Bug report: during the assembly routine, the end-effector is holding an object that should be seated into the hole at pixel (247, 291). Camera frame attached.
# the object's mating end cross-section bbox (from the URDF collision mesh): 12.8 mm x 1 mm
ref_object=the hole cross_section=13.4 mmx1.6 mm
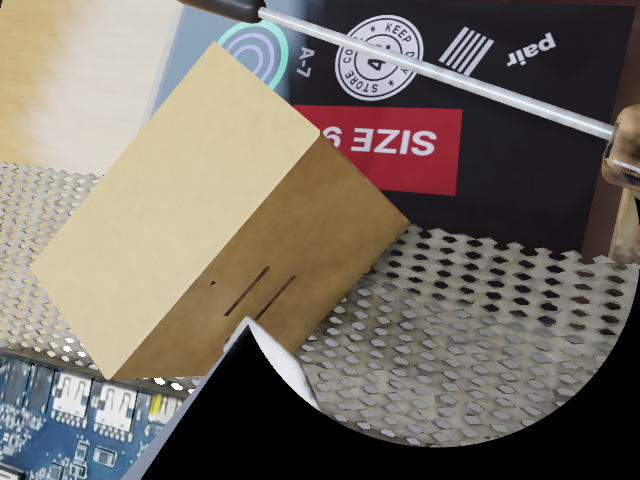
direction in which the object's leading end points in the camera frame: [-0.63, -0.58, 0.52]
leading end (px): (232, 329)
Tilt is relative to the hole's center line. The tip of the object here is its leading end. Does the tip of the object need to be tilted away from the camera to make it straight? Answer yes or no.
no
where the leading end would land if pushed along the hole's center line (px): (229, 325)
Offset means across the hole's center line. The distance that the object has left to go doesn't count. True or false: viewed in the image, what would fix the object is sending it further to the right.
True
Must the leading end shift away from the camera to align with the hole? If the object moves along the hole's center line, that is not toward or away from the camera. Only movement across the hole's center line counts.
no
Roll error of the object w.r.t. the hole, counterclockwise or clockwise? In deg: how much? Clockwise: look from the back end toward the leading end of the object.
14 deg counterclockwise
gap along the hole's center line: 1.3 mm
